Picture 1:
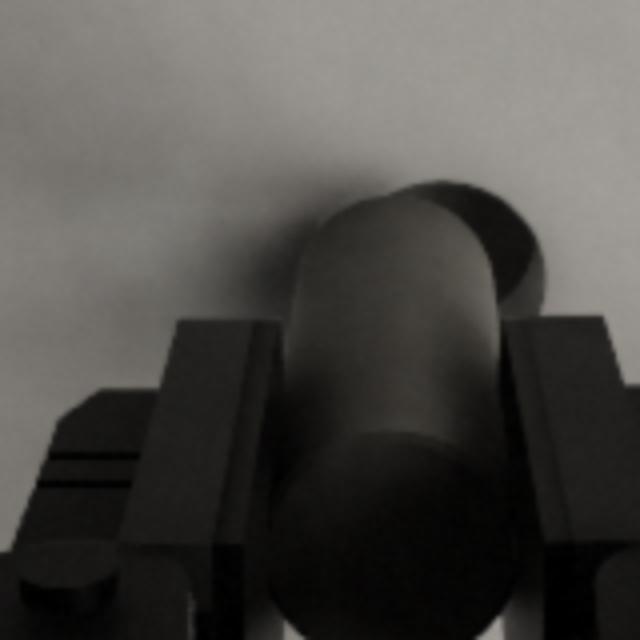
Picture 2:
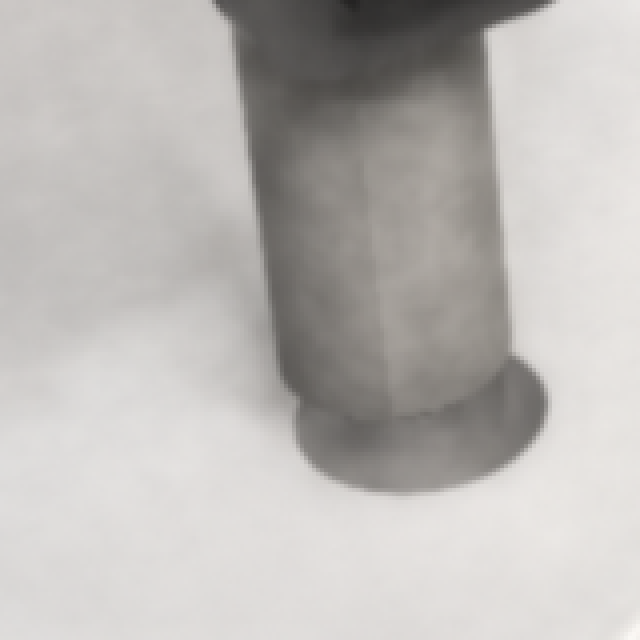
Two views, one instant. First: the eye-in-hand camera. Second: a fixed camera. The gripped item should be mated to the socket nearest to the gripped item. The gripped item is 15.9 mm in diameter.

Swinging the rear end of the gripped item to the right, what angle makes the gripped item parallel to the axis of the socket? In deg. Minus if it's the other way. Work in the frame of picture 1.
-1
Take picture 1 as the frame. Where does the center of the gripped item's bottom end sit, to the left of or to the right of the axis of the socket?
Left
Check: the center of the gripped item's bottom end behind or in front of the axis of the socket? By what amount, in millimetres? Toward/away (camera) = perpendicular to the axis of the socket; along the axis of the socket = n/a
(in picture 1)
0 mm
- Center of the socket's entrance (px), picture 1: (441, 281)
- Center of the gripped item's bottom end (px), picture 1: (394, 287)
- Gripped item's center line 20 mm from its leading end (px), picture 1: (393, 378)
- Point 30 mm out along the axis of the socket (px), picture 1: (442, 417)
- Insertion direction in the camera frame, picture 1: [0.04, -0.28, 0.96]
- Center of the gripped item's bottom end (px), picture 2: (396, 351)
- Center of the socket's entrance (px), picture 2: (420, 409)
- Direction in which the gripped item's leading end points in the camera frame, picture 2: [0.06, 0.92, 0.39]
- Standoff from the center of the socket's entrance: 2 mm
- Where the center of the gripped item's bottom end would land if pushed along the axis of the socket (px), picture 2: (399, 380)
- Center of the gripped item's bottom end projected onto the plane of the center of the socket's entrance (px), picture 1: (395, 278)
